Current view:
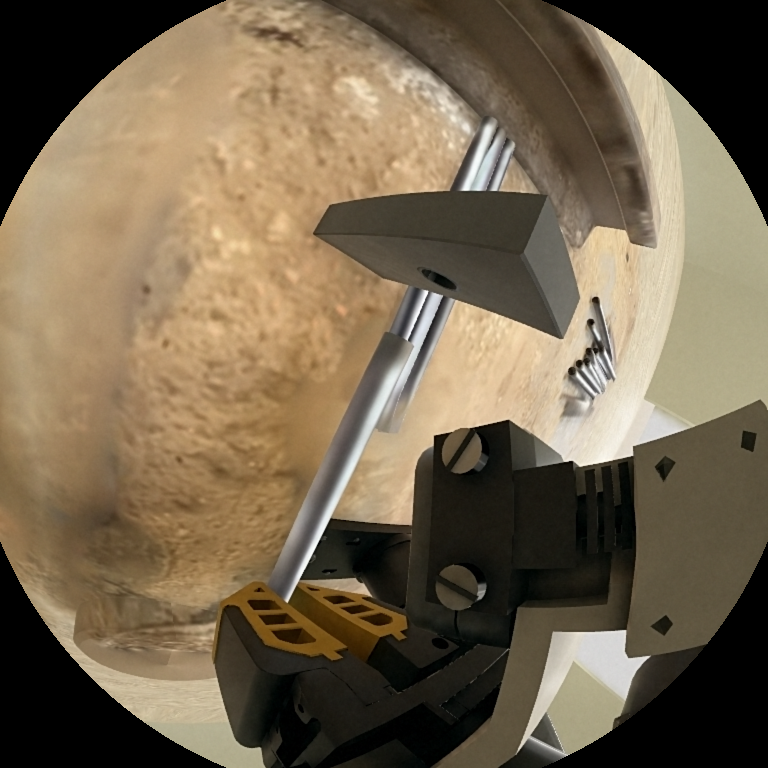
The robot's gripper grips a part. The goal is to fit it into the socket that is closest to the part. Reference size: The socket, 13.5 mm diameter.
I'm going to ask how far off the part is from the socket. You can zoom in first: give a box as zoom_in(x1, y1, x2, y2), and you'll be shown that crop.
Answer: zoom_in(320, 230, 590, 500)
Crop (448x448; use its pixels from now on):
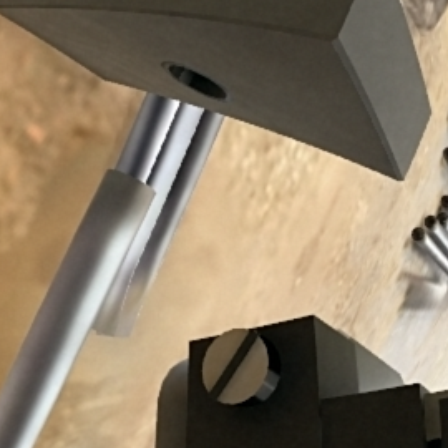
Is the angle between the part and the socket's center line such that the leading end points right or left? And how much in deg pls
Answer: Left, 1.7°
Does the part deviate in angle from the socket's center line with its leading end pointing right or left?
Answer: Left
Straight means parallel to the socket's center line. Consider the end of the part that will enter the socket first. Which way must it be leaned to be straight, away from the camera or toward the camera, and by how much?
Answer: Toward the camera, 10.2°
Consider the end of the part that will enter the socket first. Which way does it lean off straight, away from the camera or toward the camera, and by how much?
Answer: Away from the camera, 10.2°
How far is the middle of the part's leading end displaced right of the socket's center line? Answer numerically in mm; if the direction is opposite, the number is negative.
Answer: -2.5
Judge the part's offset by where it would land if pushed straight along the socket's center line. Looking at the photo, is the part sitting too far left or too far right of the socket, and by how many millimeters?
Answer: Too far left, 2.5 mm
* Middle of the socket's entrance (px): [197, 82]
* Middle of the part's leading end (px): [131, 181]
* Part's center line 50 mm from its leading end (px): [26, 398]
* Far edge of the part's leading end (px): [129, 186]
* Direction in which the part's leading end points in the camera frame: [0.44, -0.90, 0.02]
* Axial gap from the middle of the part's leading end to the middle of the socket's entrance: 25.0 mm
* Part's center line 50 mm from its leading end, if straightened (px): [27, 382]
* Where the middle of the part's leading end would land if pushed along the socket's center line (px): [186, 76]
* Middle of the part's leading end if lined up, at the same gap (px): [142, 187]
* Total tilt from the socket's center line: 10.4°
